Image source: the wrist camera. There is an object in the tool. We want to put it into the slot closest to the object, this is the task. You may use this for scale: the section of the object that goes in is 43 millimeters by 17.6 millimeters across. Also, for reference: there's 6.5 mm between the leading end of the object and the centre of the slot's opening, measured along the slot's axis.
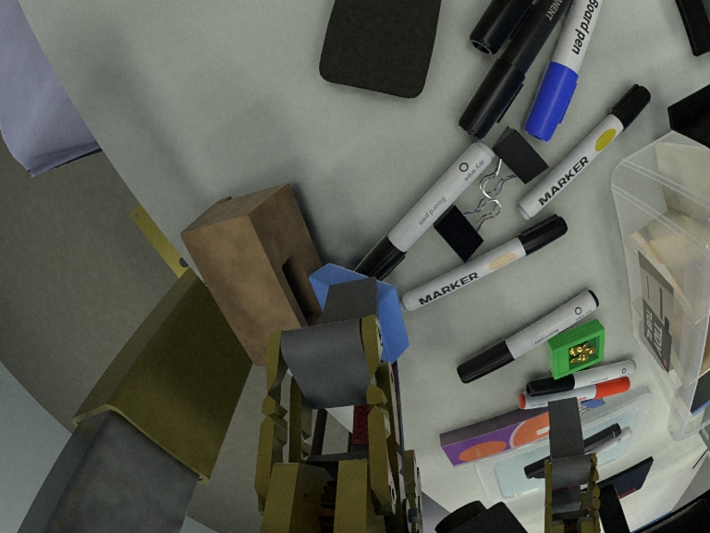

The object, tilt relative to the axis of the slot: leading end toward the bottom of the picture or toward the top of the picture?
Up
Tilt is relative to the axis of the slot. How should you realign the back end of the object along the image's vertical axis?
Tilt it up
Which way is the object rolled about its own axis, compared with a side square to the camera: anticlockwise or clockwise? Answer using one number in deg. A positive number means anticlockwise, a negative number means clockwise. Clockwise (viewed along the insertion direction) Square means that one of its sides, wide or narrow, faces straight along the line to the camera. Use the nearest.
-35
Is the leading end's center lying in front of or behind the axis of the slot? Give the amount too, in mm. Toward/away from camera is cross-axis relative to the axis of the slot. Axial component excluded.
18.0 mm behind
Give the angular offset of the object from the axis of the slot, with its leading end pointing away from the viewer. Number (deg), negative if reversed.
24
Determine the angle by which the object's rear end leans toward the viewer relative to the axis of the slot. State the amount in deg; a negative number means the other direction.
24
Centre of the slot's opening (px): (303, 291)
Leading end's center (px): (328, 297)
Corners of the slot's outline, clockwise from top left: (295, 249), (322, 311), (311, 331), (280, 267)
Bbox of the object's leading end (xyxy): [306, 261, 348, 331]
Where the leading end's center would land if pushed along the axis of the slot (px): (319, 298)
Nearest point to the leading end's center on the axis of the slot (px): (313, 290)
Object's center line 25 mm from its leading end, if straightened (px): (366, 294)
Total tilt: 30°
